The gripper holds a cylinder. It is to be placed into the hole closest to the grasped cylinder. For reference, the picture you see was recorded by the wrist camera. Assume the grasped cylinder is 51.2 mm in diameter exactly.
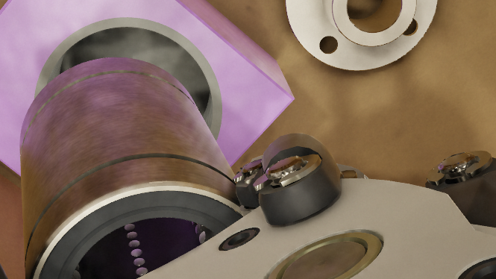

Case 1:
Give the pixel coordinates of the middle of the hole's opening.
[127, 110]
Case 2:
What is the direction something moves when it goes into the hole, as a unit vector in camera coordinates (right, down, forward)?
[0.03, -0.27, 0.96]
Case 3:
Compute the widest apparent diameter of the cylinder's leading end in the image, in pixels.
183 px
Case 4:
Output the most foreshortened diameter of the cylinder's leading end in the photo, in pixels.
162 px
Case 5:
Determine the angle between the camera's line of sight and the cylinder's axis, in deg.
27.2°
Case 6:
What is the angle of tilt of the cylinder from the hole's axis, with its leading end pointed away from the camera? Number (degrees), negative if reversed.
-4.3
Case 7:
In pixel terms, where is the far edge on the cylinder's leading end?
[89, 219]
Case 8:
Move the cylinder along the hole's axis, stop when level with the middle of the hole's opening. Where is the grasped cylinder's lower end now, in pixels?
[120, 112]
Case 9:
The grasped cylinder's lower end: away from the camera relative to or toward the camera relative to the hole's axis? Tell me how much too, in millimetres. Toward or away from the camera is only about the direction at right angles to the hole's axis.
away, 1.1 mm
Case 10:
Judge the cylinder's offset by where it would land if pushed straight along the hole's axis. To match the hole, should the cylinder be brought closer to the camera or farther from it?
Closer
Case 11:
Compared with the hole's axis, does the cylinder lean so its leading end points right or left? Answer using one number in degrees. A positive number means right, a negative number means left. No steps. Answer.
-14.0
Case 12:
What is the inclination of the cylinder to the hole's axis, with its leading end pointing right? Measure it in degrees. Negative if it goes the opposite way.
-14.0
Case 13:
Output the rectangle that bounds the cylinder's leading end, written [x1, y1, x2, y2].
[19, 56, 200, 220]
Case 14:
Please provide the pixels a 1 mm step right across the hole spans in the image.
3.2
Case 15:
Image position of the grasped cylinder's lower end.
[112, 142]
